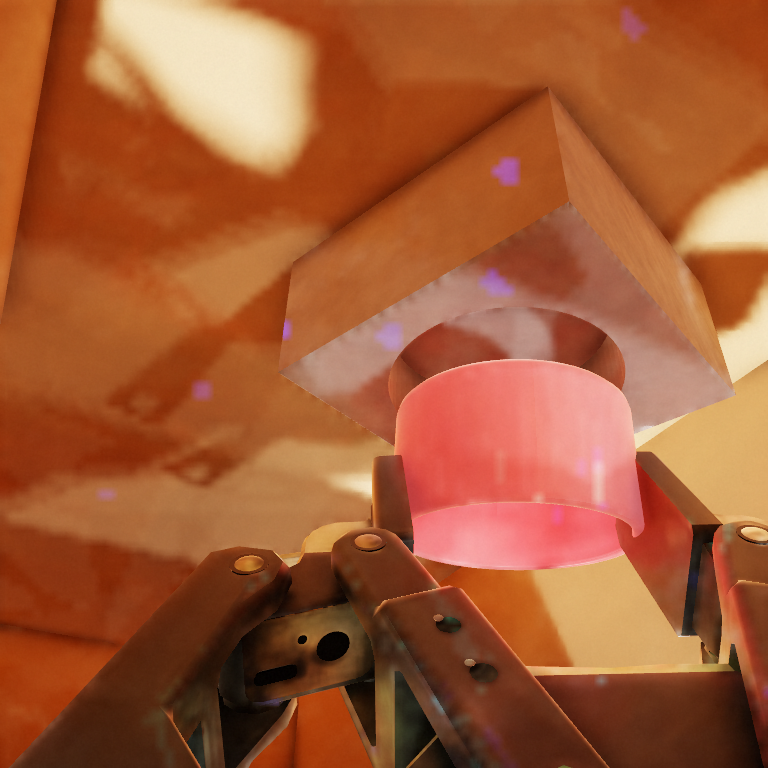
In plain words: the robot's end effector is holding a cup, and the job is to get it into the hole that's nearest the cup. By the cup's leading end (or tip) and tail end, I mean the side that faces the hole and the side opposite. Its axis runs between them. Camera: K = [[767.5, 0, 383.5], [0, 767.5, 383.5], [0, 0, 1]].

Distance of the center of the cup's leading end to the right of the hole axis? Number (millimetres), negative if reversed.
0.9
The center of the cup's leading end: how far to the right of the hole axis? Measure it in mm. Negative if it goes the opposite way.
0.9
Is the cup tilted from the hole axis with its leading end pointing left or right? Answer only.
right
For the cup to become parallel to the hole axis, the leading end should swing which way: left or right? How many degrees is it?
left, 3 degrees
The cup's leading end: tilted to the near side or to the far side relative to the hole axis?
near side
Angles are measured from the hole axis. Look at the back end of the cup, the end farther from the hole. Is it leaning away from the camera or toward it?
Away
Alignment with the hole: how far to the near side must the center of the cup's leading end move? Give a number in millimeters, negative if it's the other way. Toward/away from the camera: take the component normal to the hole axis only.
-0.3
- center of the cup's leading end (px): [510, 408]
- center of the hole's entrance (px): [504, 386]
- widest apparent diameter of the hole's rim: 237 px
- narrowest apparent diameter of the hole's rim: 141 px
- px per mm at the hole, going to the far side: 2.5
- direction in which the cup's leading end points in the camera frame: [0.05, -0.89, 0.46]
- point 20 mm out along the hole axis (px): [511, 458]
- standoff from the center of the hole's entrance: 6.6 mm
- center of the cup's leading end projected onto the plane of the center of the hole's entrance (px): [508, 385]
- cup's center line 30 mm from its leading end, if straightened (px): [521, 525]
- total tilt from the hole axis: 10 degrees
